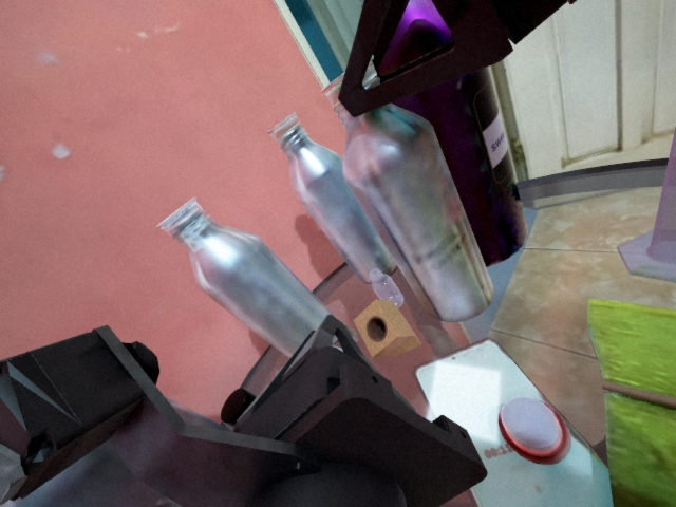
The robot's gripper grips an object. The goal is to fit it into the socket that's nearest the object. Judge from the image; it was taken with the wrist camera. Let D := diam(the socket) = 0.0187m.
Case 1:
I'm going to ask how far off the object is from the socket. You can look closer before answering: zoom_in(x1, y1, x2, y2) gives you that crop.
zoom_in(300, 300, 410, 410)
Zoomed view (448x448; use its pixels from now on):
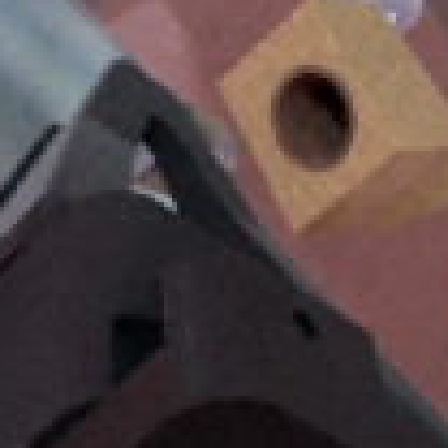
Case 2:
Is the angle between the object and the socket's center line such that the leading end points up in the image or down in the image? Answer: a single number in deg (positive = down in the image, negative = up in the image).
14
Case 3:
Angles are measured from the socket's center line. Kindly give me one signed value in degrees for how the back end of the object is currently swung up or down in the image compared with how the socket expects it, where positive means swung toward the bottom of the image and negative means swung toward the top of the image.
-14°
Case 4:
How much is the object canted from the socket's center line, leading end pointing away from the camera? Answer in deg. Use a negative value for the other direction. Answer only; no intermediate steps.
5
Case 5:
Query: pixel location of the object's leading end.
(201, 158)
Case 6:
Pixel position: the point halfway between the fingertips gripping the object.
(109, 112)
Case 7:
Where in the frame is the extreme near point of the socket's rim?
(348, 114)
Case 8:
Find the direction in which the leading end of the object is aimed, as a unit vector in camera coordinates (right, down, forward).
[0.62, 0.43, 0.65]
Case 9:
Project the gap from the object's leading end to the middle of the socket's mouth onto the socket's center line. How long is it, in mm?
35 mm
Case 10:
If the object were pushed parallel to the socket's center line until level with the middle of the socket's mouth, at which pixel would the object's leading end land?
(309, 150)
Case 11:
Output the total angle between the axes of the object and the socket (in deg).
15°
